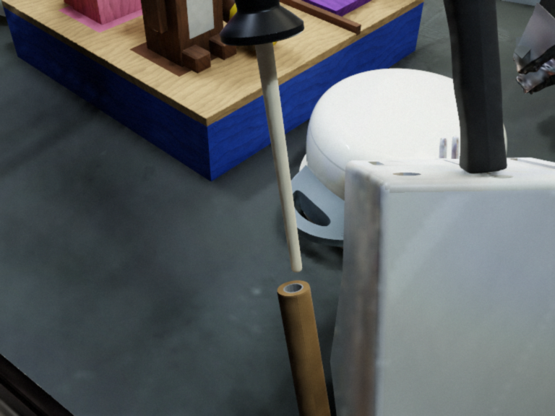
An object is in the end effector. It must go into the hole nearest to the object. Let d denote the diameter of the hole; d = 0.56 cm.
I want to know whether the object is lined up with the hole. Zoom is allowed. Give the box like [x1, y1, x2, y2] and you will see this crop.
[240, 180, 370, 310]
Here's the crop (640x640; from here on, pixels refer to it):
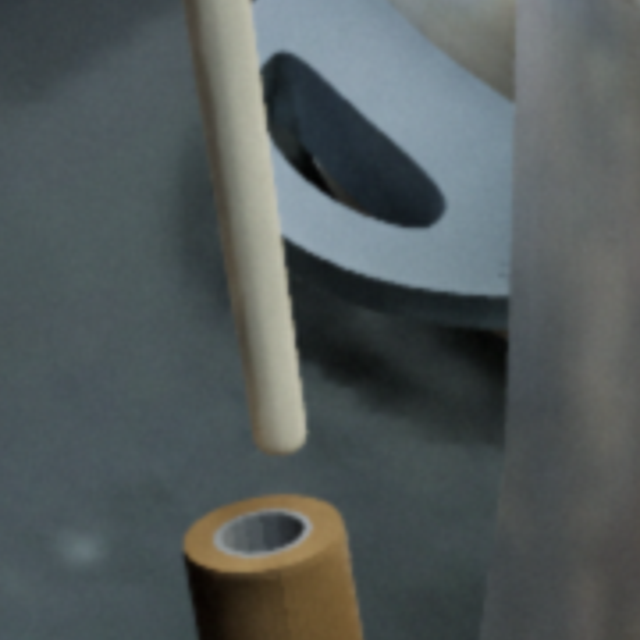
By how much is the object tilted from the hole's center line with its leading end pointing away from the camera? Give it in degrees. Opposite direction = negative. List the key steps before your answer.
If it were straight, the object would be seen about 65° from end-on
It's seen about 58° from end-on
Its tail end leans 65 - 58 = 7° towards the camera, so its leading end points away from the camera
Answer: 7
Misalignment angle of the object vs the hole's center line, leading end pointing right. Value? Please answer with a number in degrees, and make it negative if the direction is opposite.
-1
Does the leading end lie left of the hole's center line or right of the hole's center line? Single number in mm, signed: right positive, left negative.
2.2
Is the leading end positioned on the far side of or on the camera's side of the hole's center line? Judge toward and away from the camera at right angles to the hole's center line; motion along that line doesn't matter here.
Far side
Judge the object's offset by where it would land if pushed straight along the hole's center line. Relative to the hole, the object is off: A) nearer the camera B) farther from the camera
B
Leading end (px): [281, 447]
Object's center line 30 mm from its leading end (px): [223, 48]
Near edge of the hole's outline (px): [265, 552]
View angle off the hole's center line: 63°
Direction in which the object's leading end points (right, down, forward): [0.14, 0.89, 0.43]
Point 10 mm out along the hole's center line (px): [239, 396]
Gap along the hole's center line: 2.6 mm
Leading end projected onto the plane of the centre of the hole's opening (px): [287, 481]
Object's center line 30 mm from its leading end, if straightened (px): [212, 32]
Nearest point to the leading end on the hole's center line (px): [256, 498]
